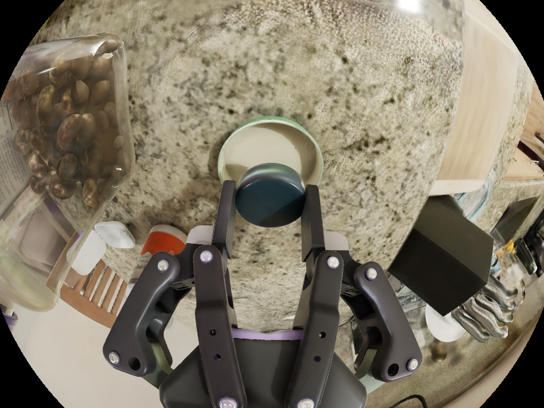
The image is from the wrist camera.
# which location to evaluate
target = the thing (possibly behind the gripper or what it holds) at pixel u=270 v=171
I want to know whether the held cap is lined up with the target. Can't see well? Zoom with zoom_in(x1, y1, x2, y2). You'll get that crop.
zoom_in(170, 80, 360, 270)
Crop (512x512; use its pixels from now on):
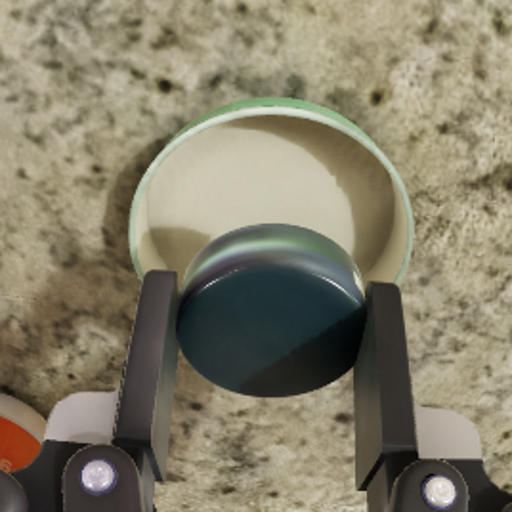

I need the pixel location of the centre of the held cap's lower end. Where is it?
(272, 297)

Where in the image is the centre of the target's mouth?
(271, 247)

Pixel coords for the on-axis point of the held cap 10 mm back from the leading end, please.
(272, 329)

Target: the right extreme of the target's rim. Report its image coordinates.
(407, 246)

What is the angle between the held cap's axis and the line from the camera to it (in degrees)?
41.7 degrees

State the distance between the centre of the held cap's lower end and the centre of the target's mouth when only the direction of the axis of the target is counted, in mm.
20.9 mm

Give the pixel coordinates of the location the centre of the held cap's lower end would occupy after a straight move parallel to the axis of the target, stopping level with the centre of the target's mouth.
(271, 247)

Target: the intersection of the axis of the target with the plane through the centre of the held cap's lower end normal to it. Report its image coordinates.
(272, 297)

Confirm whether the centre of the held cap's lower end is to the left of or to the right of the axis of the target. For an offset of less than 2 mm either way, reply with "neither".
neither

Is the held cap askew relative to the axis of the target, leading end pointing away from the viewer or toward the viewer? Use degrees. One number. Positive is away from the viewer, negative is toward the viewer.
-4.4

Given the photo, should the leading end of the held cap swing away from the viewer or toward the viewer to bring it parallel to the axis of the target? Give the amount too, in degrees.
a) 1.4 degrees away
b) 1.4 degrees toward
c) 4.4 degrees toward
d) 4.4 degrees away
d
